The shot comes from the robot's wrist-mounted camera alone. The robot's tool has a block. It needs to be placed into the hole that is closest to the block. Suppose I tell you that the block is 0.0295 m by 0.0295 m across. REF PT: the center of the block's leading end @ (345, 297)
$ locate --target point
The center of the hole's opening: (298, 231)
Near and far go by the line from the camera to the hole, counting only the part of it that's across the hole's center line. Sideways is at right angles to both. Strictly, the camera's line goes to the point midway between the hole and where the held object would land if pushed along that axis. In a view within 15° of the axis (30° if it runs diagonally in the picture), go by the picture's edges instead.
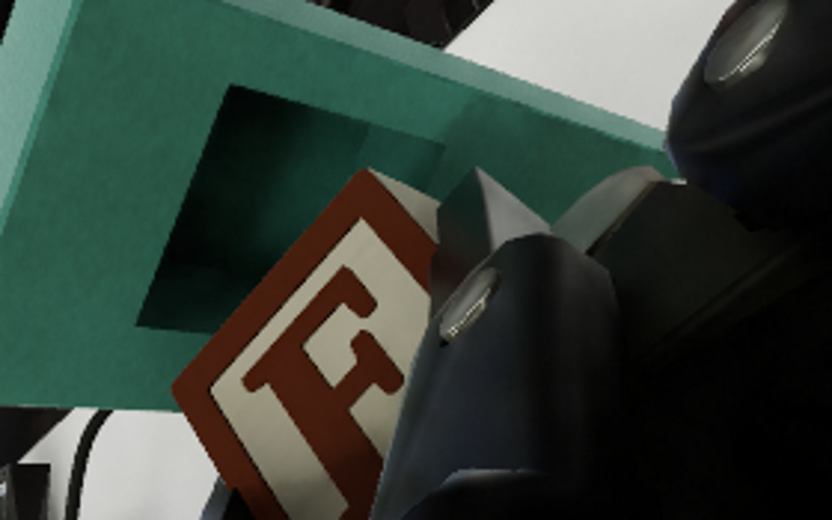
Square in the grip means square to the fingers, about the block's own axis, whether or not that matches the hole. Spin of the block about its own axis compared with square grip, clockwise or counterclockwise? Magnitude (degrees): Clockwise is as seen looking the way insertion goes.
clockwise, 2.2°

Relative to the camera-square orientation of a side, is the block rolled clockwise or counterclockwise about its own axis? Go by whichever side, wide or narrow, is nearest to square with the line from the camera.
counterclockwise
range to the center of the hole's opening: 11.1 cm
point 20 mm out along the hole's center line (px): (372, 321)
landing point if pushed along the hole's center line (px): (295, 234)
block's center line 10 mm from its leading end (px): (398, 366)
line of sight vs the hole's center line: 37.1°

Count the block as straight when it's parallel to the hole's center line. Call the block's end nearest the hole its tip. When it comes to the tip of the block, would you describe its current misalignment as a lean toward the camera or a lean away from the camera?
Toward

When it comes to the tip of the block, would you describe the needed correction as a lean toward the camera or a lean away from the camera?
Away

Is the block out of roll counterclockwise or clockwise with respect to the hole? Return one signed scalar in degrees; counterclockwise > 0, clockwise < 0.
-14.9

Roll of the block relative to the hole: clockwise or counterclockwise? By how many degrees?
clockwise, 14.9°
